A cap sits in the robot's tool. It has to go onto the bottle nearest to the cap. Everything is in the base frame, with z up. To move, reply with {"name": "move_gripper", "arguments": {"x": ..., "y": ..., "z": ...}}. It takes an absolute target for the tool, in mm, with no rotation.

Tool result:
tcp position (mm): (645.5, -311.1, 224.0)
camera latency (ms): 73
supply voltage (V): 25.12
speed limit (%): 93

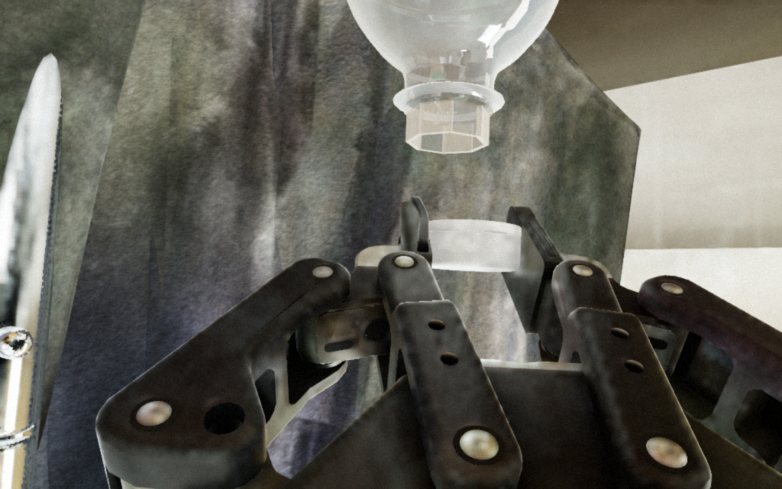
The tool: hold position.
{"name": "move_gripper", "arguments": {"x": 645.5, "y": -311.1, "z": 224.0}}
